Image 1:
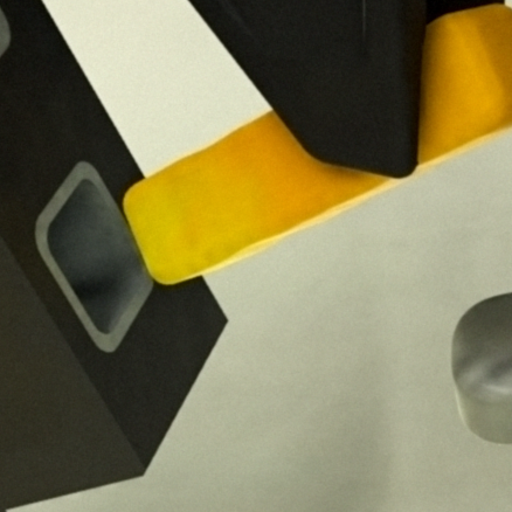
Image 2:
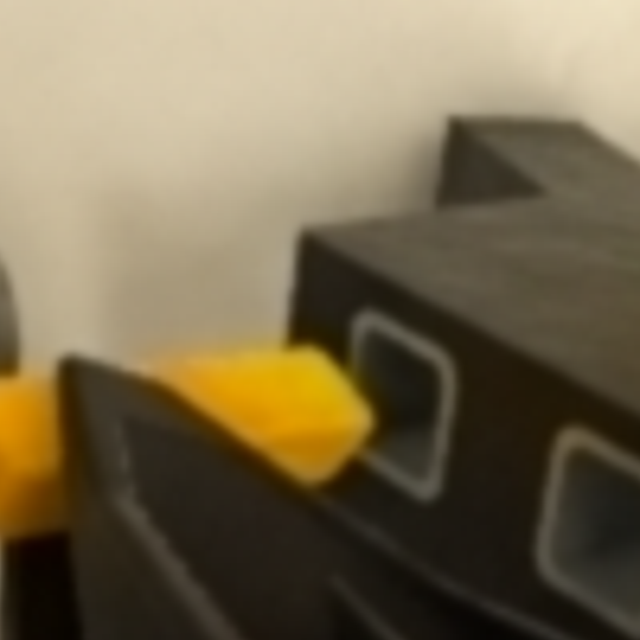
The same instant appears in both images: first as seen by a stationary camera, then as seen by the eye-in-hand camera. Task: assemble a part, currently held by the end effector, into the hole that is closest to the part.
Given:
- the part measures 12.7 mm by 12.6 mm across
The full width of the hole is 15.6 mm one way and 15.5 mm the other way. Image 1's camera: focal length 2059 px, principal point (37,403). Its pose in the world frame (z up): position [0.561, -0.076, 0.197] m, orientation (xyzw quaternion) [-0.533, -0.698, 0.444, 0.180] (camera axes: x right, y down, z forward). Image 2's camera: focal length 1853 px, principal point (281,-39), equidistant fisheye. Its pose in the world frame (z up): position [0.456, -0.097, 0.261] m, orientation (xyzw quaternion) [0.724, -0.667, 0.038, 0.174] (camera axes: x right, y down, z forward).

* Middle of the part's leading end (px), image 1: (158,236)
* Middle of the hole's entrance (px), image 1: (96,256)
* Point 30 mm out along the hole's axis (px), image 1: (310,185)
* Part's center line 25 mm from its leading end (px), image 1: (310,158)
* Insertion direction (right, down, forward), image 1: [-0.78, 0.22, 0.58]
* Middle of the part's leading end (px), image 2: (333,413)
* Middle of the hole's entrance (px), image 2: (395,404)
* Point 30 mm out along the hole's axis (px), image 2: (182,446)
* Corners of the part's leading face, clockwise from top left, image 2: (329,347), (386,418), (338,479), (283,408)
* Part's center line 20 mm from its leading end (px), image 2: (212,432)
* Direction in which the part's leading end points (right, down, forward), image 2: [0.67, 0.08, 0.74]
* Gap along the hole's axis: 9.4 mm
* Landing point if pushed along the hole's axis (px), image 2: (397,400)
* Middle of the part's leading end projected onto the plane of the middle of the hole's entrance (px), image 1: (94,257)
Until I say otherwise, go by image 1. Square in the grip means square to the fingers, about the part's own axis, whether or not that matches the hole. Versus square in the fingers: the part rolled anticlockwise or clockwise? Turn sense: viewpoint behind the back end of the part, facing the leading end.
Clockwise
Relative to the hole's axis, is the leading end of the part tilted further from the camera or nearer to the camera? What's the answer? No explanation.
Further
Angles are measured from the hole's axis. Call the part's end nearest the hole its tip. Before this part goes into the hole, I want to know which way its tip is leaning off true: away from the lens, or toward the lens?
Away from the lens
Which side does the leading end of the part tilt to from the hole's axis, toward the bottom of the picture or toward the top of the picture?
Down
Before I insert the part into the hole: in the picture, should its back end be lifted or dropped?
Dropped
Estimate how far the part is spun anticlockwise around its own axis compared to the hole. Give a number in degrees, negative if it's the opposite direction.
-25
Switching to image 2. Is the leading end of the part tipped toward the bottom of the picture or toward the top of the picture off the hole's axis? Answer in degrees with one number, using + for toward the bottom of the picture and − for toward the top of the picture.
+1
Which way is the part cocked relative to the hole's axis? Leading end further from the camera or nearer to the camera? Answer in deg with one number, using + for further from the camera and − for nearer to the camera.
+13
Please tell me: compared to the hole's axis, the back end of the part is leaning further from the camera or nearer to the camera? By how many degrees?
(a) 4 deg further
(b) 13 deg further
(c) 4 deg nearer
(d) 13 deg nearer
d
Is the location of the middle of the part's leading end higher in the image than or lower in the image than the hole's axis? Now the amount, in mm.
0.4 mm higher
